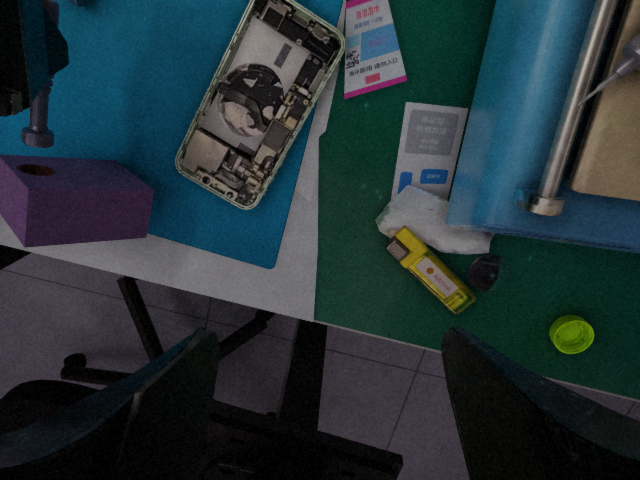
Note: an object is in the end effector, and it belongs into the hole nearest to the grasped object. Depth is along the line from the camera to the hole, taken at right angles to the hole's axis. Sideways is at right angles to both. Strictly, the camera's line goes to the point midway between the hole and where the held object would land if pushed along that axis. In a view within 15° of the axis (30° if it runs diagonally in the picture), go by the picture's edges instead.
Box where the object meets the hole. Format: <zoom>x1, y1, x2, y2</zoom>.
<zoom>0, 60, 120, 180</zoom>
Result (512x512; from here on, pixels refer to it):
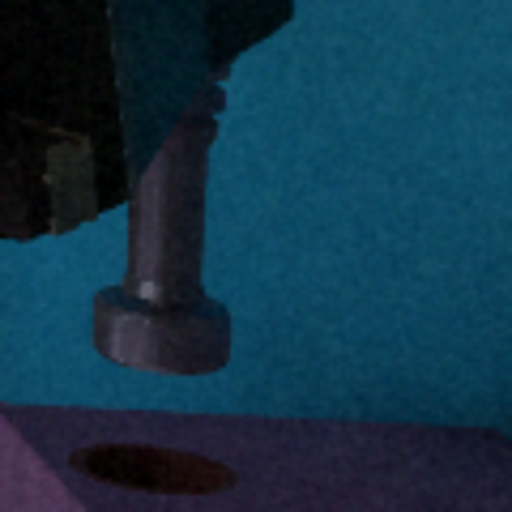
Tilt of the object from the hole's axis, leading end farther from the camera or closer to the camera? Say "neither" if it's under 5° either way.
neither
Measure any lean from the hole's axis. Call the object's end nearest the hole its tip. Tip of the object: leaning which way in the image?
Right
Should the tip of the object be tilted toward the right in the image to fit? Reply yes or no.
no
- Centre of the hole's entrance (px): (154, 469)
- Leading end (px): (161, 357)
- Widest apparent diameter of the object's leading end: 139 px
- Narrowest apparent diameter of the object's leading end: 35 px
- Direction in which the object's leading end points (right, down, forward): [-0.27, 0.89, 0.38]
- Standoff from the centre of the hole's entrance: 17 mm
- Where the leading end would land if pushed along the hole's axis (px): (153, 469)
